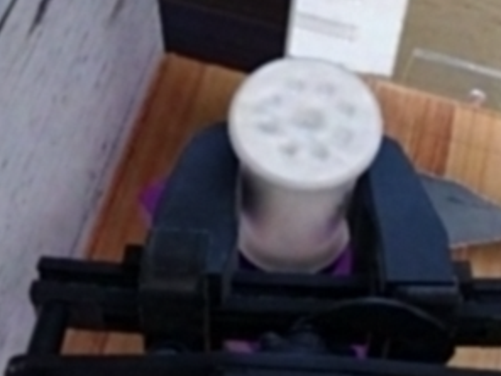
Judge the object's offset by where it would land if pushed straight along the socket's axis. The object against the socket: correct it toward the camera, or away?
away
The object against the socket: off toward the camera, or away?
toward the camera
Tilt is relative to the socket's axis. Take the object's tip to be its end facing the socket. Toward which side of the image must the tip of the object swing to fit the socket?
Left
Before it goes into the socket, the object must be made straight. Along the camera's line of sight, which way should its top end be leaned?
Toward the camera
